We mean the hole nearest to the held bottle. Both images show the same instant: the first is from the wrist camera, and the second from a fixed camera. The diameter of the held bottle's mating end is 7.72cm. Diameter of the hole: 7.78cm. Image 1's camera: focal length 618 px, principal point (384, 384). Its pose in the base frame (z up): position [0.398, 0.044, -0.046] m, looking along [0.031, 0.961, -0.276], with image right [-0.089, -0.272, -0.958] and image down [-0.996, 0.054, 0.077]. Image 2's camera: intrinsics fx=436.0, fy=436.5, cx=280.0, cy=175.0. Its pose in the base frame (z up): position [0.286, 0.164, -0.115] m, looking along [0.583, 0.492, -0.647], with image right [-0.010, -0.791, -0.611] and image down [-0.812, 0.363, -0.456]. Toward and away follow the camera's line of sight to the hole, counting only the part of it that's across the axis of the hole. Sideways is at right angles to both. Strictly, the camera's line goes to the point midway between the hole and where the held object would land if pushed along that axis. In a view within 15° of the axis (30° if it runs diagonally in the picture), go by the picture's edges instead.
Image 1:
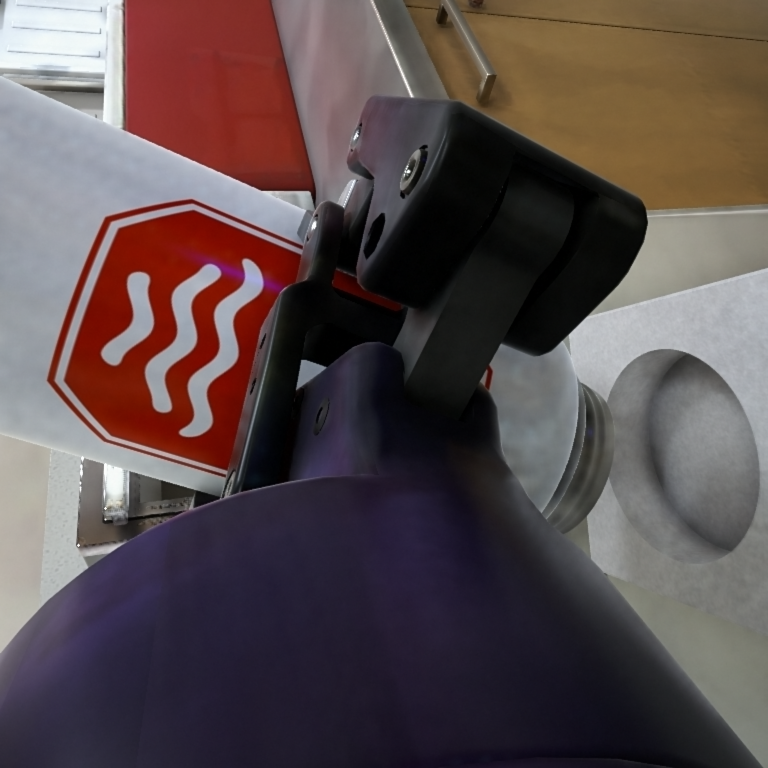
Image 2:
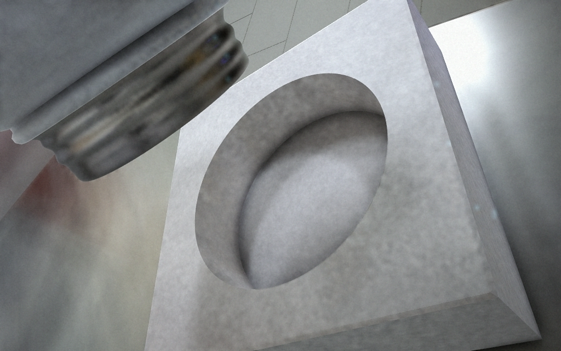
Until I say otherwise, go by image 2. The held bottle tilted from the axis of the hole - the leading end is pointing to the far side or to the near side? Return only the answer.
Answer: near side

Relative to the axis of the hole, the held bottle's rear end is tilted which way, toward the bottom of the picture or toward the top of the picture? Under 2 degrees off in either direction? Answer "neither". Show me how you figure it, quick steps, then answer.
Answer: Leading end at (166, 116)
20 mm back along its center line: (119, 55)
If it were straight, that would be at (104, 74)
The difference has a component of 23.3 px toward the top of the picture
At about 3.85 px/mm, that's 23.3 / 3.85 = 6.1 mm
Its rear end leans asin(6.1 / 20) = 18° that way, so its leading end points toward the bottom of the picture
Answer: up

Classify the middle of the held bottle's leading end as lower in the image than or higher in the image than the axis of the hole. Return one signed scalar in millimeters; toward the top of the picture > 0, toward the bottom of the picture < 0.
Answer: -6.4

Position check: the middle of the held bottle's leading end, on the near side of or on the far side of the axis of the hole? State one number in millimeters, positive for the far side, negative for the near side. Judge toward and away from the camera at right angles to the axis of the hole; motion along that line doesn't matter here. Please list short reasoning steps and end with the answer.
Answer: Image 2: leading end at (166, 116), hole at (278, 171)
Image 1: leading end at (560, 461), hole at (668, 454)
Let g be the gap along the axis, d the offset away from image 2's camera, and s the offset downward in image 2
s ≈ 6.4 mm
In image 2 it looks 34.6 mm out along the axis: 0.77 g + 0.64 d - 0.02 s = 34.6
In image 1 it looks -2.8 mm across the axis (down is positive): -0.84 d + 0.55 s = -2.8
Solving: g = 38.8 mm, d = 7.5 mm
Answer: 7.5
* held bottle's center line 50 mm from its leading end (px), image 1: (440, 417)
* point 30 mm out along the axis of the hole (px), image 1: (597, 464)
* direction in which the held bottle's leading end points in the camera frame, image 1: [0.90, 0.33, 0.29]
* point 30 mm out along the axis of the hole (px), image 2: (212, 122)
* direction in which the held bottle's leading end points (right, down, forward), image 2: [0.52, 0.76, 0.38]
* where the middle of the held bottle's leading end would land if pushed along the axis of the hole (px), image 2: (255, 178)
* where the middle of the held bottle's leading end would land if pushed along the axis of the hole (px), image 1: (649, 449)

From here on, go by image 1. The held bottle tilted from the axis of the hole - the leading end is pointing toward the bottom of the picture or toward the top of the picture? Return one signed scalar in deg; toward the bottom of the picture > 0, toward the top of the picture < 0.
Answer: 23

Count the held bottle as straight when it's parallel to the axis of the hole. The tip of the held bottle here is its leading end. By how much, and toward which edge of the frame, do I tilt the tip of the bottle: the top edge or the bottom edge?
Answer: 23° toward the top edge

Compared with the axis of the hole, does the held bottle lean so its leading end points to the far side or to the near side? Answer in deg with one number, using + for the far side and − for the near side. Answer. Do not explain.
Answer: 6
